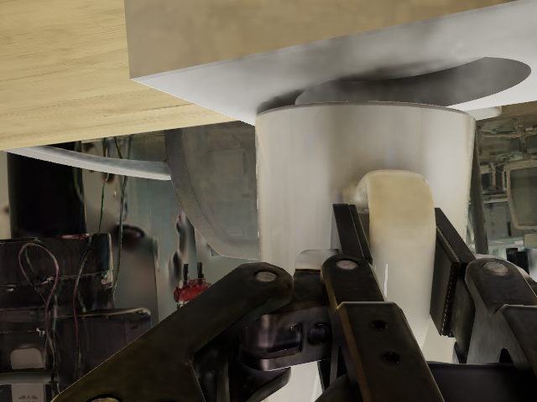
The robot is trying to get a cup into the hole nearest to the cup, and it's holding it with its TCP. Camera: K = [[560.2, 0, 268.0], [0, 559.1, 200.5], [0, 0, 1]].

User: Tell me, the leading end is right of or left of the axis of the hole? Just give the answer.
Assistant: Left
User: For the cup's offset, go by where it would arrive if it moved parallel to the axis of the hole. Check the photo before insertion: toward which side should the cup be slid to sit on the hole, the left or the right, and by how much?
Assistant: The right, 18 mm
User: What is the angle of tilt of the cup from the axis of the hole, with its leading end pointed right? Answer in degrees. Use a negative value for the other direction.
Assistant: 6.9
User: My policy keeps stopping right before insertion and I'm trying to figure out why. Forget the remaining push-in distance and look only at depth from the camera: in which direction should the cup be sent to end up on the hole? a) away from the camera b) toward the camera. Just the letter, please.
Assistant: b
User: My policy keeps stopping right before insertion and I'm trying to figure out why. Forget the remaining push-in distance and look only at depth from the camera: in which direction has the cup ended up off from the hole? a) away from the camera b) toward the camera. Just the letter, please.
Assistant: a
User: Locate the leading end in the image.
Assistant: (362,120)
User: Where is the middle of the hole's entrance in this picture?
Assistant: (407,92)
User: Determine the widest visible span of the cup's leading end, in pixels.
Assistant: 220 px
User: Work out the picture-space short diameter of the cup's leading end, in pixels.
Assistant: 34 px
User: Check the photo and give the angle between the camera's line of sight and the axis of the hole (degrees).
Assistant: 78.0 degrees
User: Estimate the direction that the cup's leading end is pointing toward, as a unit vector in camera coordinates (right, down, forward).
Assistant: [0.03, -1.00, 0.01]
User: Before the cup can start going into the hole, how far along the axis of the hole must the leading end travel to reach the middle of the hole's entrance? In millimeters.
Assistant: 7 mm
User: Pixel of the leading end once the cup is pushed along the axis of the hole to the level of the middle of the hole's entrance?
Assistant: (360,101)
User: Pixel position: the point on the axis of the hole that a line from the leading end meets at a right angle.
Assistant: (409,111)
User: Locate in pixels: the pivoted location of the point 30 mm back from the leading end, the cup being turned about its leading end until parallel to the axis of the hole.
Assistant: (369,196)
